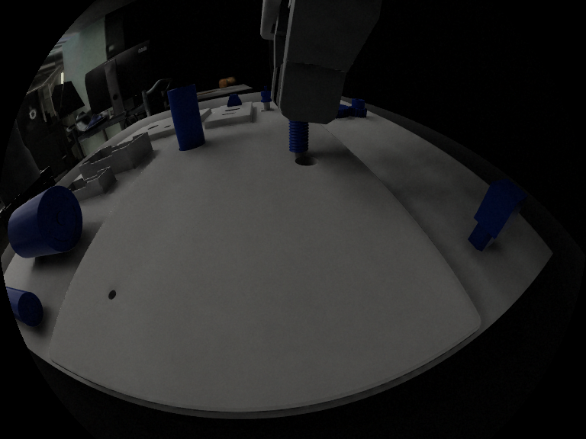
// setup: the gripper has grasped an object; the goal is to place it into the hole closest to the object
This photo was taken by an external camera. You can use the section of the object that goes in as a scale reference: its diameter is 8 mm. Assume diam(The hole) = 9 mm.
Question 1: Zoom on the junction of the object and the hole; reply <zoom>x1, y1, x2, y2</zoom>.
<zoom>250, 110, 350, 210</zoom>
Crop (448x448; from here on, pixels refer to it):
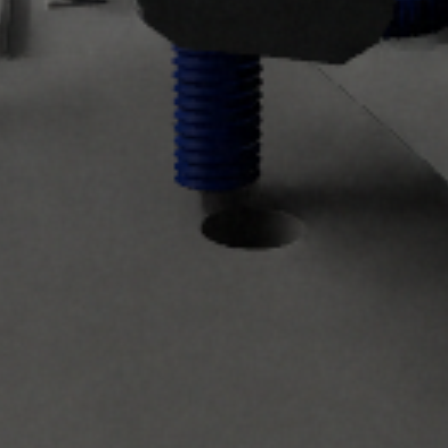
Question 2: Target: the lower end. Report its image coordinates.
(217,177)
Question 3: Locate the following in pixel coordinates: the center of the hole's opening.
(253,226)
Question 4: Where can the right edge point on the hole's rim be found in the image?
(304,227)
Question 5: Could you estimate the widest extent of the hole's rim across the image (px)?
102 px
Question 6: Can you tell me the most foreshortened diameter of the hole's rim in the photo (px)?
41 px
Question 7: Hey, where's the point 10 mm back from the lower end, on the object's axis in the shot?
(217,76)
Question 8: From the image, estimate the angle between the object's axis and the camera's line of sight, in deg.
70 deg
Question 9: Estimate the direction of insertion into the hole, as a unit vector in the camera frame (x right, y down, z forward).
[0.02, 0.76, 0.65]
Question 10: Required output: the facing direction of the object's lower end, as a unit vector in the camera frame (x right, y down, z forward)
[0.01, 0.77, 0.64]
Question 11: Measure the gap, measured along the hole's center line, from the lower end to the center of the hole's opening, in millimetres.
2.1 mm
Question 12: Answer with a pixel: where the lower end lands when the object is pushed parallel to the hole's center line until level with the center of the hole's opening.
(217,198)
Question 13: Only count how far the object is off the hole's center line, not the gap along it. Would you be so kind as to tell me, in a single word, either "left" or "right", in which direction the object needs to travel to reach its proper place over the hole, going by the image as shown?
right
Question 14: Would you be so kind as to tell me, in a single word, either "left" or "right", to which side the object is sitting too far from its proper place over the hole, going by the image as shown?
left
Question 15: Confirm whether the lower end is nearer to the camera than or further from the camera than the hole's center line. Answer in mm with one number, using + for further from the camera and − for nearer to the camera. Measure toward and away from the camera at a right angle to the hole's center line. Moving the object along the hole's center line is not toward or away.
6.7
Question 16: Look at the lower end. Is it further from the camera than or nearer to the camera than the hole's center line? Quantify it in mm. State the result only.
Further, 6.7 mm
